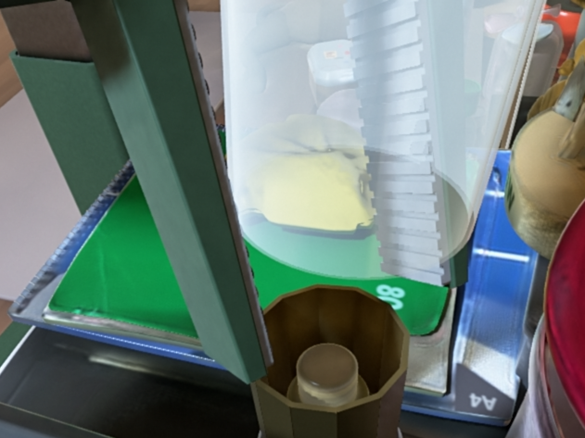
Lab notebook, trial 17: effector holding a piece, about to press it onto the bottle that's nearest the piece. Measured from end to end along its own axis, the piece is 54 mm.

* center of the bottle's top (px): (325, 341)
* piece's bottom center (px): (350, 203)
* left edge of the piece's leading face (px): (230, 198)
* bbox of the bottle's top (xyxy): [244, 283, 409, 411]
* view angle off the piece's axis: 58 degrees
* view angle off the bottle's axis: 39 degrees
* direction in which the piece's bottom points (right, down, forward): [-0.01, 0.68, 0.74]
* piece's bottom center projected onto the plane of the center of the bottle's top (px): (348, 329)
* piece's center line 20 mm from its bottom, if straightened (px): (351, 104)
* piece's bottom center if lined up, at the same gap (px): (321, 216)
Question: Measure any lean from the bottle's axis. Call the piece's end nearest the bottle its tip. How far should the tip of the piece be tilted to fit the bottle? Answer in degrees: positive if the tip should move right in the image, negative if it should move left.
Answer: +6°
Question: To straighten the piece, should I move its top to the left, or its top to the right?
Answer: Top to the left
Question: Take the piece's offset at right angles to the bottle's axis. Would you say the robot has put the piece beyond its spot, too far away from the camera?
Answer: Yes
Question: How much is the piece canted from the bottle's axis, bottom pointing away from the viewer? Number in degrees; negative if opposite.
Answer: -5
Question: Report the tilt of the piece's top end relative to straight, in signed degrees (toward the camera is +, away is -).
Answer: -5°
